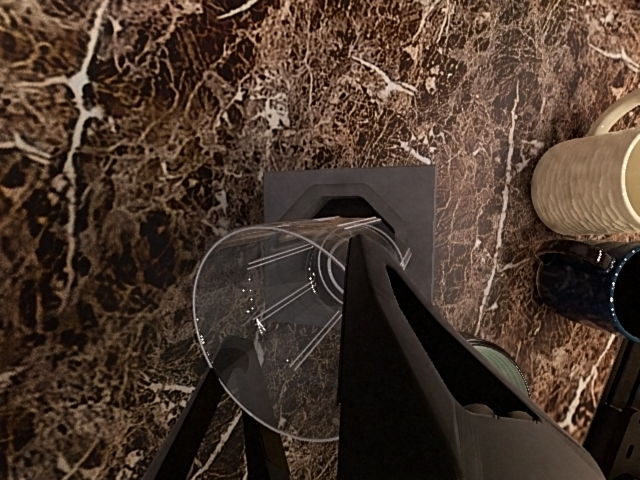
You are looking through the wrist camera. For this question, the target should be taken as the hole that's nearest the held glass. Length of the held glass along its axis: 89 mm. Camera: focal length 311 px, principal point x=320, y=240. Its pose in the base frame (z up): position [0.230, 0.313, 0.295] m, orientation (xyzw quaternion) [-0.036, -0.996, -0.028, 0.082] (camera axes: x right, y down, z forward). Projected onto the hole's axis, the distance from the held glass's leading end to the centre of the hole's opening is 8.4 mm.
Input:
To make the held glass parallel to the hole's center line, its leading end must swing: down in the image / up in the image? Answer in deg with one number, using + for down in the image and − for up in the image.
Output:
8
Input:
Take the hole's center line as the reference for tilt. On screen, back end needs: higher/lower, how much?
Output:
Higher, 8°
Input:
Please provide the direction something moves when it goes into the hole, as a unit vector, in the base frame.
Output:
[-0.46, 0.00, -0.89]
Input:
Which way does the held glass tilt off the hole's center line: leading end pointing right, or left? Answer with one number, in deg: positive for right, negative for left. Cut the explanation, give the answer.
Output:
9
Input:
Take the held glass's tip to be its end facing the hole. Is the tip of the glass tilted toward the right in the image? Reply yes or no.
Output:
yes
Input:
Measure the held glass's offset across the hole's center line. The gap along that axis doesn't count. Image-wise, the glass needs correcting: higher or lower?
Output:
Higher
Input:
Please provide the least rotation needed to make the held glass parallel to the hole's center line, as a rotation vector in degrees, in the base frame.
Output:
[7, -10, -3]
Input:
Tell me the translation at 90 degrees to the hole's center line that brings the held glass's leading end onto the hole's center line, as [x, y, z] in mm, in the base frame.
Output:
[13.4, -9.2, -7.0]
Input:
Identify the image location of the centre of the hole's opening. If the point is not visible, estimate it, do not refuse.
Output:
x=337, y=252
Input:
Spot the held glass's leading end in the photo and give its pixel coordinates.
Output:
x=358, y=267
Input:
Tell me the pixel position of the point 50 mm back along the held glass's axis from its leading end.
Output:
x=322, y=298
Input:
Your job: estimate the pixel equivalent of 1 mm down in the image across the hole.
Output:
1.5
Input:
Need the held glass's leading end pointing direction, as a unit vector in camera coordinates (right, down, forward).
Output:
[0.45, -0.21, 0.87]
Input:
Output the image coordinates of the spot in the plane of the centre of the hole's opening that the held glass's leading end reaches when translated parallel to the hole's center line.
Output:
x=361, y=265
